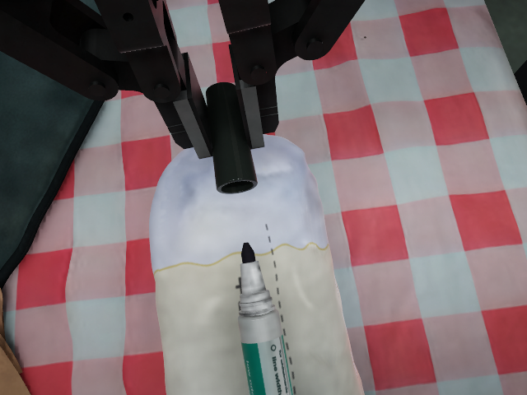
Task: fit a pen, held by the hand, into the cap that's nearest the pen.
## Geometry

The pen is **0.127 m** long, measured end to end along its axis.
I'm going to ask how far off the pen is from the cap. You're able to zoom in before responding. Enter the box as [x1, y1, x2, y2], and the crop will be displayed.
[130, 140, 310, 320]
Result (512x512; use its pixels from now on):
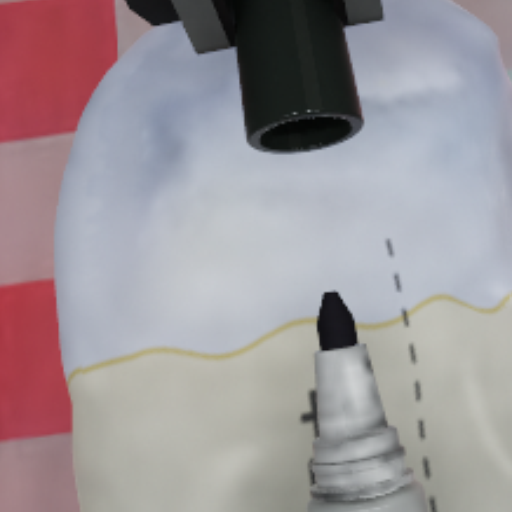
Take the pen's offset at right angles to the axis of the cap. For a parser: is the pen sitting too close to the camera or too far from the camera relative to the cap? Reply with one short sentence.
It is too far from the camera.
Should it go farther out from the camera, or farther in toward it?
Farther in toward the camera, 2 mm.
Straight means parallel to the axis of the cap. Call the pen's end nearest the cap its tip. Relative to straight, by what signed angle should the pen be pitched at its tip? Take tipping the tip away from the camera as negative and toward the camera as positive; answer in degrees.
-11.4°
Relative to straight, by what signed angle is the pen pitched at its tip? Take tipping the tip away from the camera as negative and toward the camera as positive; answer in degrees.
+11.4°
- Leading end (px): (330, 291)
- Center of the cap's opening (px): (306, 134)
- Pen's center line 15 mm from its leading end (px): (349, 403)
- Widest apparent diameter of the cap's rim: 93 px
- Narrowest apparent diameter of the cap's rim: 29 px
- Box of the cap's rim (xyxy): [260, 117, 351, 150]
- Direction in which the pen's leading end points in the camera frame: [-0.17, -0.98, 0.09]
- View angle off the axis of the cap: 71.3°
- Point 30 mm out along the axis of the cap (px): (341, 349)
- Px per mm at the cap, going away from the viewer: 2.3
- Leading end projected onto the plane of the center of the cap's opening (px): (304, 138)
